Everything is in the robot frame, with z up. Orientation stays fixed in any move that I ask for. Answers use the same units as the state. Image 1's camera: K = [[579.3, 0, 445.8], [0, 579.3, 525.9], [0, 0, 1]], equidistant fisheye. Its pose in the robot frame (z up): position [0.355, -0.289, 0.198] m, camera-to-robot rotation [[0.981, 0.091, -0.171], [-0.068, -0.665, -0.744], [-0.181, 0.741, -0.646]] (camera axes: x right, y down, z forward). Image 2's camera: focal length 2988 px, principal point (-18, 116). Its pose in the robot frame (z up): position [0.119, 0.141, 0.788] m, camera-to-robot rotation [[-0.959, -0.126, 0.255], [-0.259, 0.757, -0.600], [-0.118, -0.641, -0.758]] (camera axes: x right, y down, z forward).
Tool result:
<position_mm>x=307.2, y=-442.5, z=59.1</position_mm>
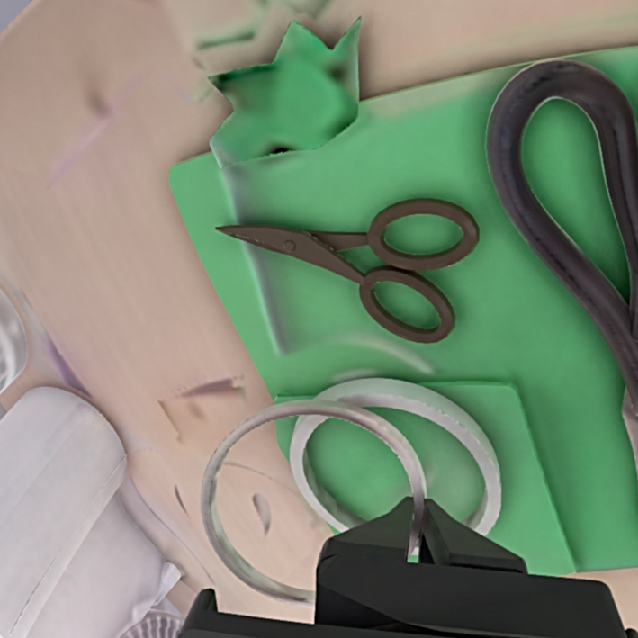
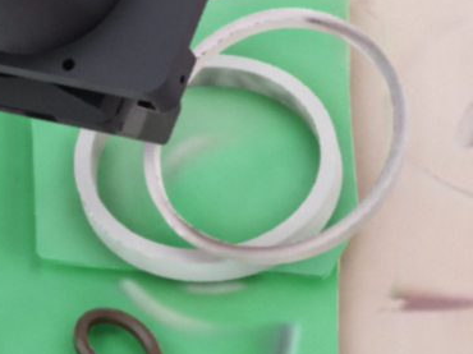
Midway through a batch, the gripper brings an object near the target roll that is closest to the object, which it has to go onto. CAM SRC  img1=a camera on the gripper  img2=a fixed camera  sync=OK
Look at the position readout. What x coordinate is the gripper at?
307.2 mm
